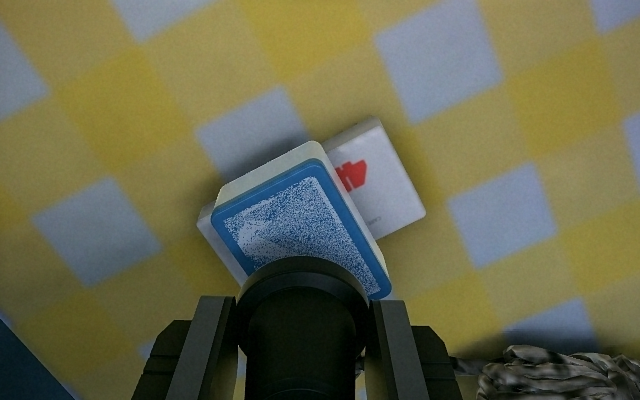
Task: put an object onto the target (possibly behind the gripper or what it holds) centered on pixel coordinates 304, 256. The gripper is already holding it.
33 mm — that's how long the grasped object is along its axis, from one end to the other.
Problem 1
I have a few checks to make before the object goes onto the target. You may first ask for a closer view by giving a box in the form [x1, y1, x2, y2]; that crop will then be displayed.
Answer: [130, 20, 510, 400]
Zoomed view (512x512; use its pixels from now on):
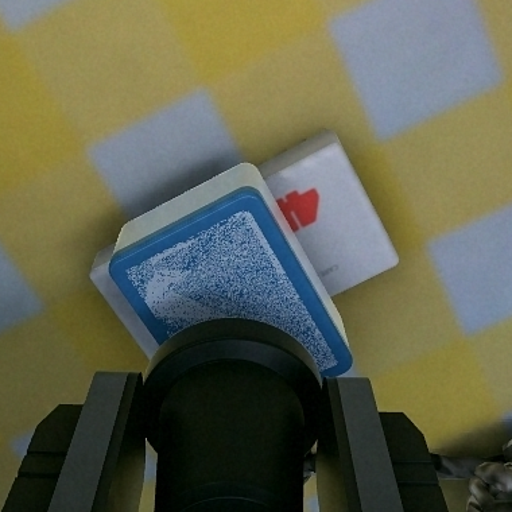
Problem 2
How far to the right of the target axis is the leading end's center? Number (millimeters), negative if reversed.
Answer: -0.6
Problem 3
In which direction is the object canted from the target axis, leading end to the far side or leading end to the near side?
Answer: Near side
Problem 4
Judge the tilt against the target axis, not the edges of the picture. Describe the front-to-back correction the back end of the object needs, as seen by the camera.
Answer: Leaning toward the camera
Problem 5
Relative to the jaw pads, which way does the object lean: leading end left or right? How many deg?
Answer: 0 degrees
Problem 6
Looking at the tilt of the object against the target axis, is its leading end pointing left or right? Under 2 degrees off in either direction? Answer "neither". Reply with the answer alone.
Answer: neither
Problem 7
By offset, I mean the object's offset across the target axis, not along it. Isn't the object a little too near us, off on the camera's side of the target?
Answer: No
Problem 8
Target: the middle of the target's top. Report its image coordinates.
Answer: [235, 319]
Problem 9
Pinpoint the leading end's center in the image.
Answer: [232, 390]
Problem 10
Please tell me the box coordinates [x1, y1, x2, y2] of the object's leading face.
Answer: [142, 314, 321, 457]
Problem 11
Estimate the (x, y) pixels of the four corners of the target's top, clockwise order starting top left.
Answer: [99, 265], [254, 185], [359, 368], [218, 433]
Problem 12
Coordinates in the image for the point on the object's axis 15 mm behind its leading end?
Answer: [230, 450]
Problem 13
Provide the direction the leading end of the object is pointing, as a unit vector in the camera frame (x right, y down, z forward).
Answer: [-0.01, -0.45, 0.89]
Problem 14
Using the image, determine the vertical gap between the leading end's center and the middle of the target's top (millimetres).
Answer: 13.3
